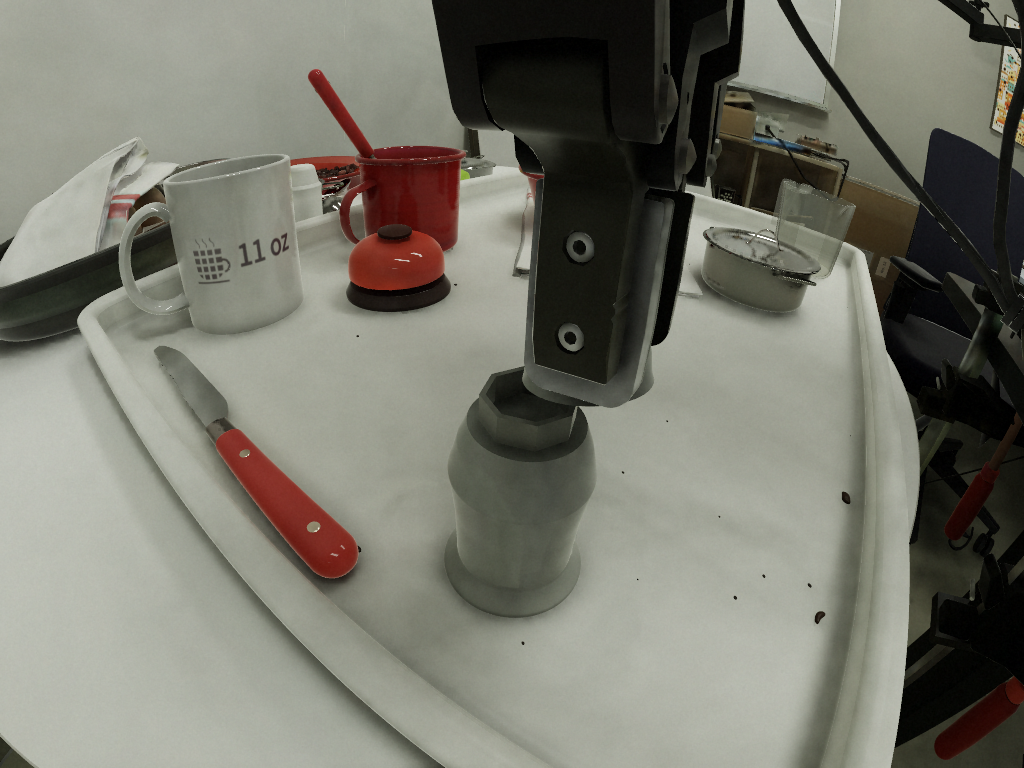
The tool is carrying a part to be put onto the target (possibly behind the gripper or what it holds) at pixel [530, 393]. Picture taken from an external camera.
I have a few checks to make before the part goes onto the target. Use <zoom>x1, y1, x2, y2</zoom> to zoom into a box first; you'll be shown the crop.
<zoom>430, 250, 760, 580</zoom>
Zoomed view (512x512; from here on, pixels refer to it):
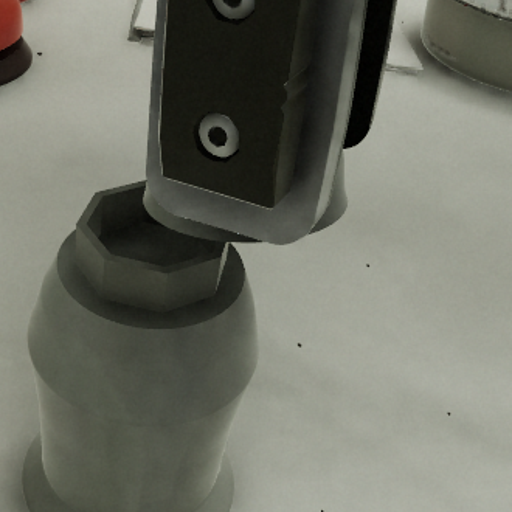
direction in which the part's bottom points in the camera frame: [0.05, 0.91, 0.42]
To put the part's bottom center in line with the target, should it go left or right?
left
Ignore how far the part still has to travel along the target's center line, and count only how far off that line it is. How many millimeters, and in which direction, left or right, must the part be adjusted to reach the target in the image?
12.7 mm, left
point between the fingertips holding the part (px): (268, 166)
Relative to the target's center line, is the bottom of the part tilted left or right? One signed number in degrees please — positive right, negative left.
8
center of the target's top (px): (155, 222)
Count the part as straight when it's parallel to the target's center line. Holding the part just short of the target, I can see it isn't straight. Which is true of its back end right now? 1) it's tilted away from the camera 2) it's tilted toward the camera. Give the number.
1
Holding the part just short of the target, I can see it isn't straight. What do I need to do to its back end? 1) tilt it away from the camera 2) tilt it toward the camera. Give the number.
2
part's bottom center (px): (245, 195)
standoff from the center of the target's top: 7.3 mm
